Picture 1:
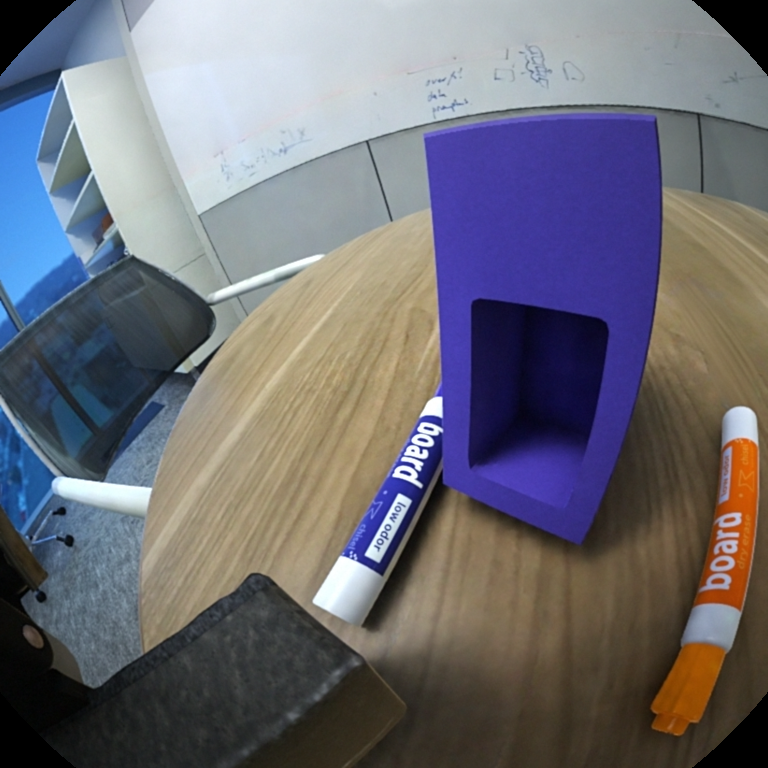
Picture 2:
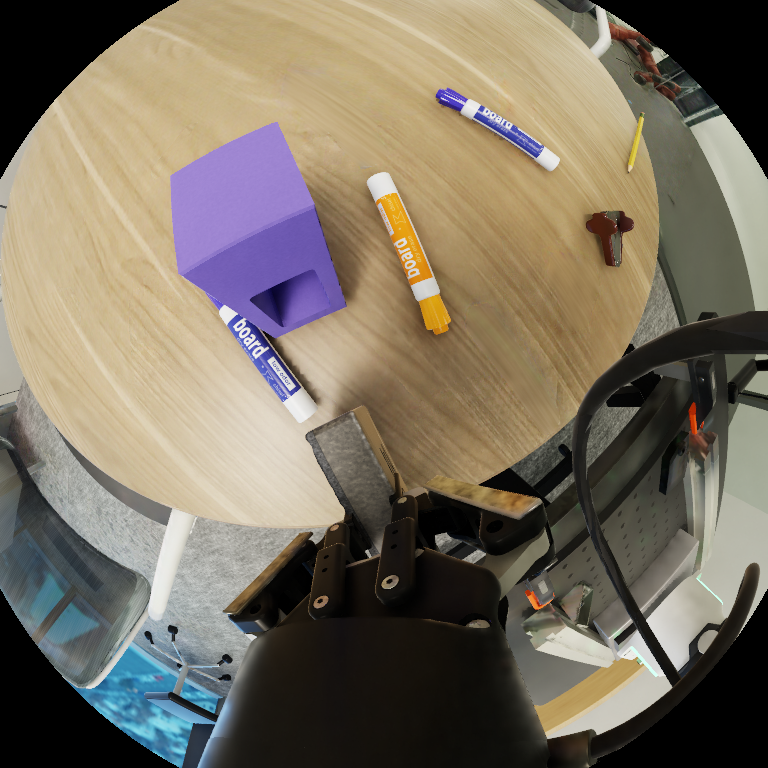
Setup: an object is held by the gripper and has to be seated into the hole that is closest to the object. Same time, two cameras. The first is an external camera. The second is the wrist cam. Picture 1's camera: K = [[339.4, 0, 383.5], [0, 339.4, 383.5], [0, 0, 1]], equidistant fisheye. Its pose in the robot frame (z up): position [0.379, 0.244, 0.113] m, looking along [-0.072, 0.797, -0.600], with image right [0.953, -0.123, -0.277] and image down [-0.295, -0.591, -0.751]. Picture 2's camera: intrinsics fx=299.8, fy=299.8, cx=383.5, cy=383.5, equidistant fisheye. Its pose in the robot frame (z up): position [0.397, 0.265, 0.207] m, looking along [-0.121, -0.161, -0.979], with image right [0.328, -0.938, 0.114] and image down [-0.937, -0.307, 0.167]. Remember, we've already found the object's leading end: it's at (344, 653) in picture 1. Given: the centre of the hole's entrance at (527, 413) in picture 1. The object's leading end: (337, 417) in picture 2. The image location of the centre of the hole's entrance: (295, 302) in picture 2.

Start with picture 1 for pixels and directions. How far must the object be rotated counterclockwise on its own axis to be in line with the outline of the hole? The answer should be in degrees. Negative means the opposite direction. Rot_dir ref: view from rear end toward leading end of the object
-5
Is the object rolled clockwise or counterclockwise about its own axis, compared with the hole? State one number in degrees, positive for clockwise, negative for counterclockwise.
-5
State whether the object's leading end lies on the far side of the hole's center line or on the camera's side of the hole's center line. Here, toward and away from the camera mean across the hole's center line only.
Far side
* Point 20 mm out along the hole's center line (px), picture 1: (488, 460)
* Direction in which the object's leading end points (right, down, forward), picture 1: [0.64, -0.44, 0.64]
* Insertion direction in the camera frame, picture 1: [0.68, -0.40, 0.61]
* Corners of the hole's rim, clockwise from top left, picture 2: (247, 299), (314, 267), (332, 306), (282, 328)
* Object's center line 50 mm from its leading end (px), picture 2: (374, 490)
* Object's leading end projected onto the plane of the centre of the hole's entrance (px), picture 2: (300, 325)
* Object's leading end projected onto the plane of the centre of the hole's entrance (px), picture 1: (492, 499)
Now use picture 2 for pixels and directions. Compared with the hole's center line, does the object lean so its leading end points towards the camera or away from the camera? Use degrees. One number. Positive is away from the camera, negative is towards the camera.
-1
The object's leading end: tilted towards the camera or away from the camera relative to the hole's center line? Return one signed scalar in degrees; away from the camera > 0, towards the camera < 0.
-1
